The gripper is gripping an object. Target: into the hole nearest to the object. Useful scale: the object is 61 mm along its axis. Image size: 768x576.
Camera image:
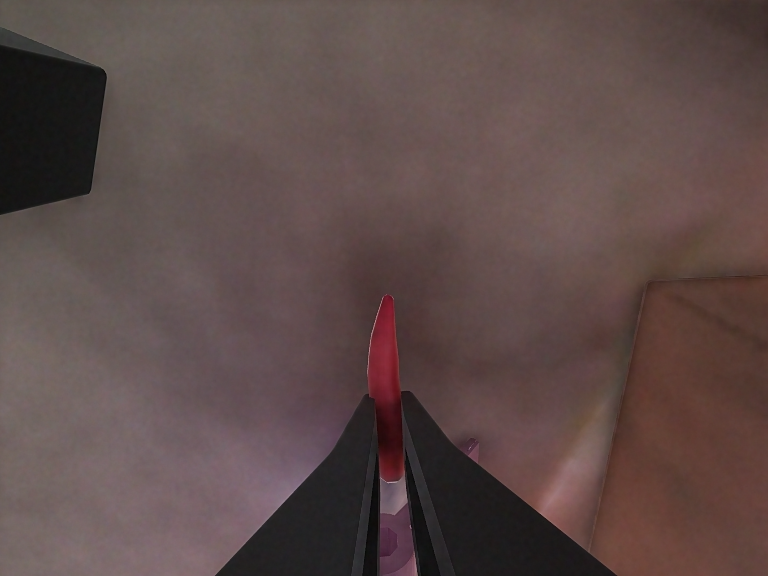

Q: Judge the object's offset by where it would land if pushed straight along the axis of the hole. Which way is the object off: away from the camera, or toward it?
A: toward
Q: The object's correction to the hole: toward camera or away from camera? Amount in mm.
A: Away from camera, 3.1 mm.
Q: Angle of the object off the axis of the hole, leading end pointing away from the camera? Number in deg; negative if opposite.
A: 2
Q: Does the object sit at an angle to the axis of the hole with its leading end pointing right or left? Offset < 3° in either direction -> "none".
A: none
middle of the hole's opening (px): (382, 541)
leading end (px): (392, 478)
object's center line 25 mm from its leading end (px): (387, 412)
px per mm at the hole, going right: 3.0
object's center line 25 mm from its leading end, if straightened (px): (389, 410)
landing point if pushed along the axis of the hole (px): (395, 549)
